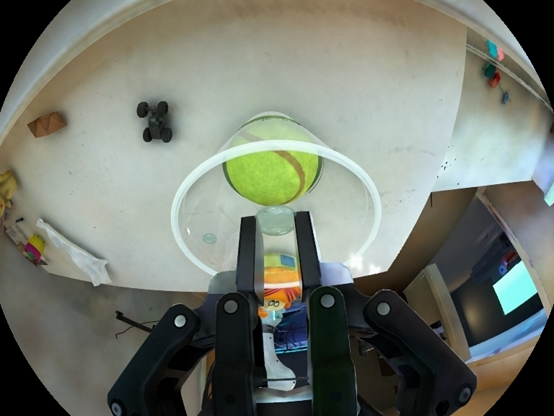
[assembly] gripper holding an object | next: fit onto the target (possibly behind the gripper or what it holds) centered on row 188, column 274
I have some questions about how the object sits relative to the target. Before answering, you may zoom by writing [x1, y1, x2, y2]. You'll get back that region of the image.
[210, 130, 330, 250]
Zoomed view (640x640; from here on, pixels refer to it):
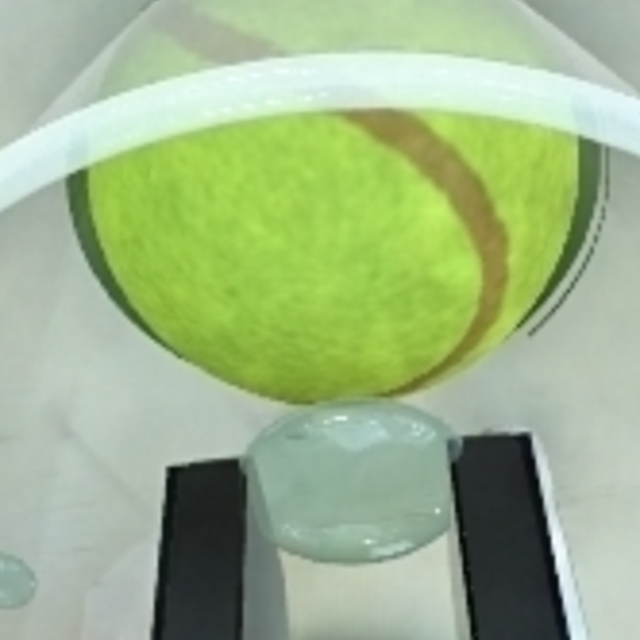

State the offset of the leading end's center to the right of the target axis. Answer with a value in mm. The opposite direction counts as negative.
-0.2

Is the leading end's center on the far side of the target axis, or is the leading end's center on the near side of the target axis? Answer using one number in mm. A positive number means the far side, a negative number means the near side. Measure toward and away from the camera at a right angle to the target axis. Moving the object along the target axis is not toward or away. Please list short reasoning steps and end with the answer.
Leading end at (353, 457), target at (344, 311)
Gap along the axis ≈ 26.1 mm
Pushed straight on, it lands at (340, 284)
Its miss has a component of 27.6 px to the near side
Scale that way ≈ 7.41 px/mm
Offset = 27.6 / 7.41 = 3.7 mm
=> -3.7

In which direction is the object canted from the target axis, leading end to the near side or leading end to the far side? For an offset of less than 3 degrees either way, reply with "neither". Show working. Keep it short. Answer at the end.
If it were straight, the object would be seen about 45° from end-on
It's seen about 54° from end-on
Its tail end leans 54 - 45 = 9° to the far side, so its leading end points to the near side
=> Near side

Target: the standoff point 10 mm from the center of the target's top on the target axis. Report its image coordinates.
(348, 371)

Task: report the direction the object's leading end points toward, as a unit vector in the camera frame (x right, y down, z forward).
[-0.05, -0.78, 0.62]

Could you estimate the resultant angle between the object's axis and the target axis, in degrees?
8
